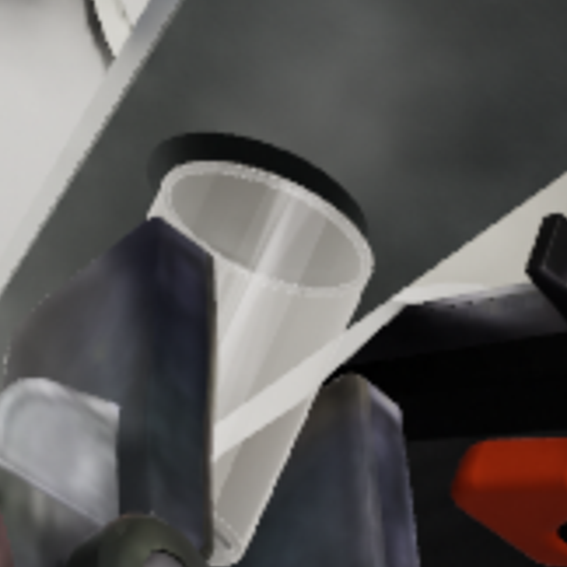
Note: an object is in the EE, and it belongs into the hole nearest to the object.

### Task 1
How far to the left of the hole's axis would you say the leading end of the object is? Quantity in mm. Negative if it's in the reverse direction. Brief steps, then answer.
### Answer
Leading end at (266, 229), hole at (255, 205)
Gap along the axis ≈ 2.9 mm
Pushed straight in, it lands at (275, 206)
Its miss has a component of 18.3 px to the right
Scale that way ≈ 9.27 px/mm
Offset = 18.3 / 9.27 = 2.0 mm
So: -2.0

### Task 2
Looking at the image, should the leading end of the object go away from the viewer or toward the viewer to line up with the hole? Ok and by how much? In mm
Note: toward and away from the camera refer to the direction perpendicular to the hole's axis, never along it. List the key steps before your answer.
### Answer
Leading end at (266, 229), hole at (255, 205)
Gap along the axis ≈ 2.9 mm
Pushed straight in, it lands at (275, 206)
Its miss has a component of 6.1 px toward the viewer
Scale that way ≈ 4.6 px/mm
Offset = 6.1 / 4.6 = 1.3 mm
So: away, 1.3 mm

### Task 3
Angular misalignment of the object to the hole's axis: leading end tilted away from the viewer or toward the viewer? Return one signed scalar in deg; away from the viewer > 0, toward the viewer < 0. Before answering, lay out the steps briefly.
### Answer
Leading end at (266, 229)
10 mm back along its center line: (231, 307)
If it were straight, that would be at (235, 308)
The difference has a component of 1.8 px away from the viewer
At about 4.13 px/mm, that's 1.8 / 4.13 = 0.4 mm
Its rear end leans asin(0.4 / 10) = 2° that way, so its leading end points toward the viewer
So: -2
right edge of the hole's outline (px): (364, 248)
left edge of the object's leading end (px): (163, 183)
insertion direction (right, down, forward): [0.32, -0.84, 0.44]
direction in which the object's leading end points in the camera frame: [0.37, -0.84, 0.40]
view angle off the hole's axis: 60 deg
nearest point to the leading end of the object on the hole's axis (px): (247, 227)
